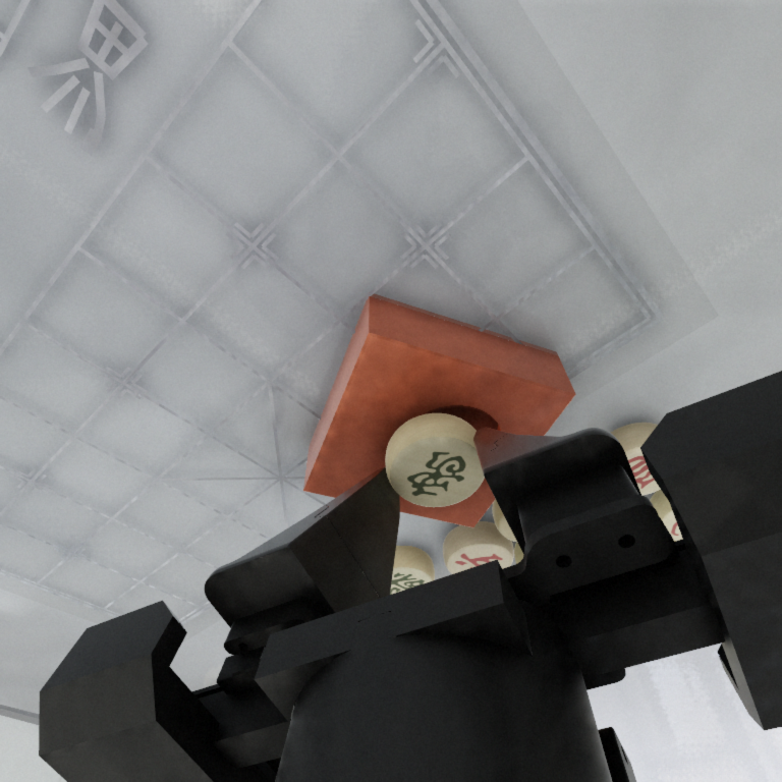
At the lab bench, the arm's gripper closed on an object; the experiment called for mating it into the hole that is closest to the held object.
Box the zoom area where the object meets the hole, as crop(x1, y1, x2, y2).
crop(270, 300, 530, 560)
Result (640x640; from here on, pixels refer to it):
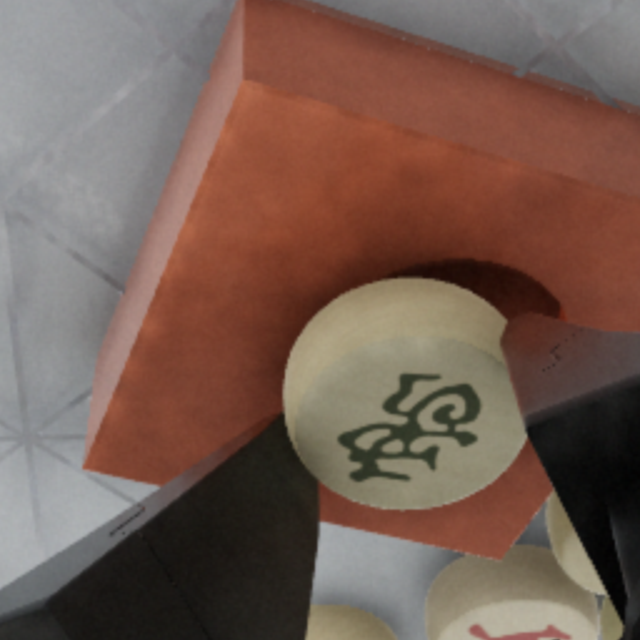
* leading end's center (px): (403, 367)
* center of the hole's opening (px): (447, 351)
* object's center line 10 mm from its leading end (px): (409, 411)
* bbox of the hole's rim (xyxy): [325, 258, 569, 433]
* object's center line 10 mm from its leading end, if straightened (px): (409, 416)

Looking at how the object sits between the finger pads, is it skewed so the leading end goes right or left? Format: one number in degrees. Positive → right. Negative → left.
0

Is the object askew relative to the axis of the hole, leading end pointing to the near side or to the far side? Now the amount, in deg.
far side, 5°

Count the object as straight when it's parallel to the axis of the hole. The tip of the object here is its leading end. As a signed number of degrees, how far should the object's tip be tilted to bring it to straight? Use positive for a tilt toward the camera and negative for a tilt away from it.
+5°
